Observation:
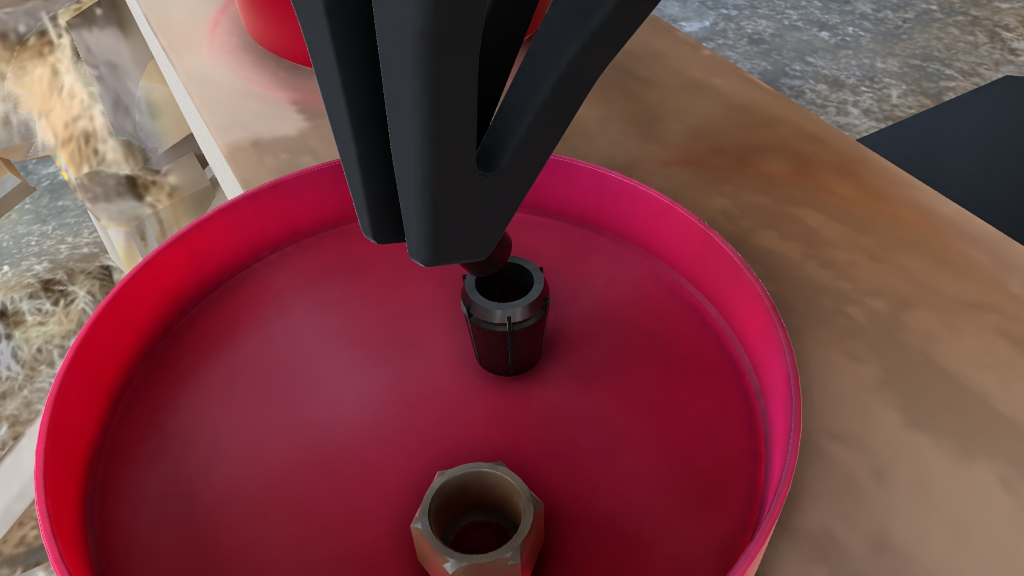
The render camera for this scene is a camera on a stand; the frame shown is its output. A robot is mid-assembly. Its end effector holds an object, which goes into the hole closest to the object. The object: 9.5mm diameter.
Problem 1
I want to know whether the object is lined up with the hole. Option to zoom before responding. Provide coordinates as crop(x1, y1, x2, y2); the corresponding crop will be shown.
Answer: crop(440, 180, 590, 330)
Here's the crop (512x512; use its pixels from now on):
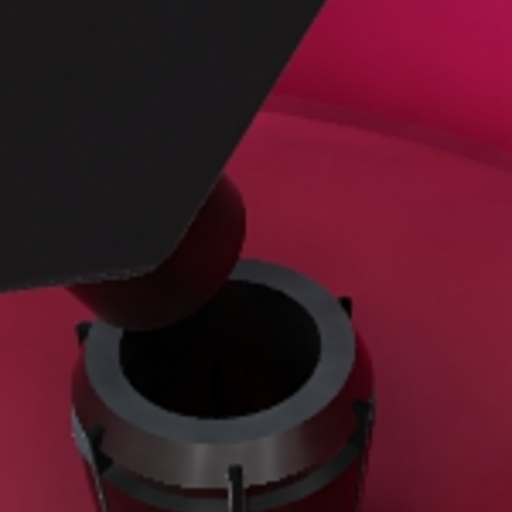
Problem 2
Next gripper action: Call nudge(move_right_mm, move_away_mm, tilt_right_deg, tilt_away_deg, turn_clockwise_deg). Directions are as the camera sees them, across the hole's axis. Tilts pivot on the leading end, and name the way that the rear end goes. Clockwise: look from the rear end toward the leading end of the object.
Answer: nudge(2.4, -2.5, 26, 16, 0)
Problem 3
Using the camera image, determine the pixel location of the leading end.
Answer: [164, 247]
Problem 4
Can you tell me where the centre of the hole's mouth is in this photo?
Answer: [220, 347]
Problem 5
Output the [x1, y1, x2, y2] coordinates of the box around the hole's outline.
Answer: [118, 279, 321, 419]
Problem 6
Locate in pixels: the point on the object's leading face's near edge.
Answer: [180, 326]
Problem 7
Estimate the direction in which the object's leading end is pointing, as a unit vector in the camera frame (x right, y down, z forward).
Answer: [0.45, 0.42, 0.79]
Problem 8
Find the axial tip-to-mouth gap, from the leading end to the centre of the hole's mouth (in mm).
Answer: 4.7 mm
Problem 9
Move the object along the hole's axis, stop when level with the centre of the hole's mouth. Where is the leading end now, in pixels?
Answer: [169, 316]
